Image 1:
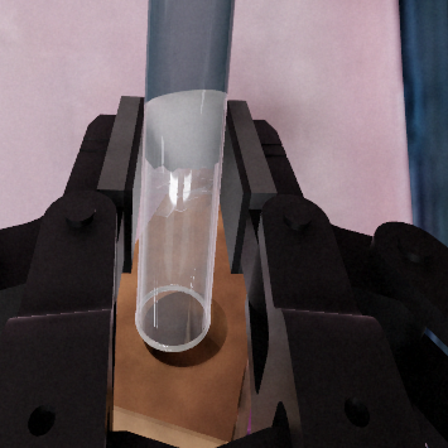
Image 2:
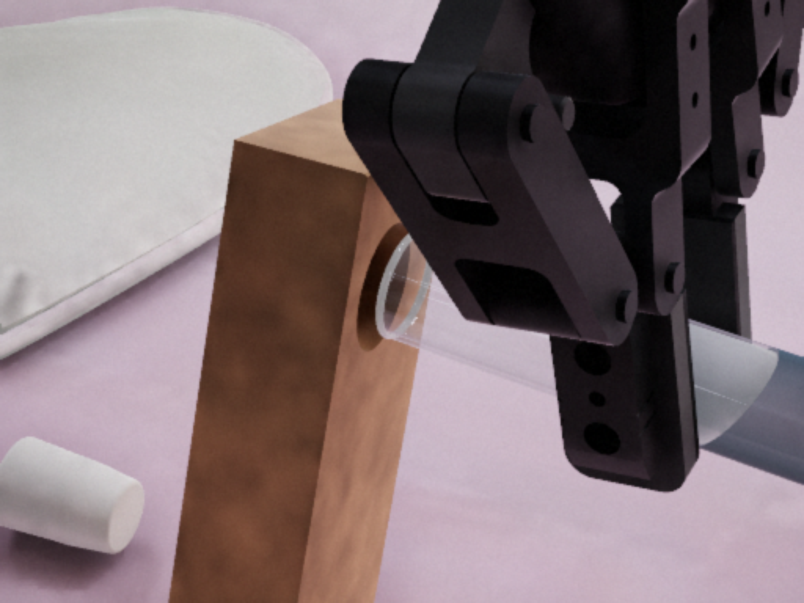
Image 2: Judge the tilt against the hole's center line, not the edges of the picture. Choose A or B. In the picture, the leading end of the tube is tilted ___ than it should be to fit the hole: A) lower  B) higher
B
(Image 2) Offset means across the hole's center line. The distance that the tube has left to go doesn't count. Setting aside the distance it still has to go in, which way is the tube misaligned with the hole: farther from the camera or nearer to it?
Farther
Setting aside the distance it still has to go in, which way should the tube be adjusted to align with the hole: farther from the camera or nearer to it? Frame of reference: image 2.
Nearer
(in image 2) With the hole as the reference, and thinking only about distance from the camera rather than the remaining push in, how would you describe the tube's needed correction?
Closer to the camera
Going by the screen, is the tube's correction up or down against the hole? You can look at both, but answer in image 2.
The correction is down on the screen.
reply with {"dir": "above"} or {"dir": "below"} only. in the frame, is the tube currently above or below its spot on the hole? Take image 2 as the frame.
{"dir": "above"}
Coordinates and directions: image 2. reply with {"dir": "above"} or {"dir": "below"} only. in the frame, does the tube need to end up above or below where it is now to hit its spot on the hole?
{"dir": "below"}
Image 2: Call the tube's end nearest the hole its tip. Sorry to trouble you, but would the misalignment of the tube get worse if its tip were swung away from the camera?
Yes
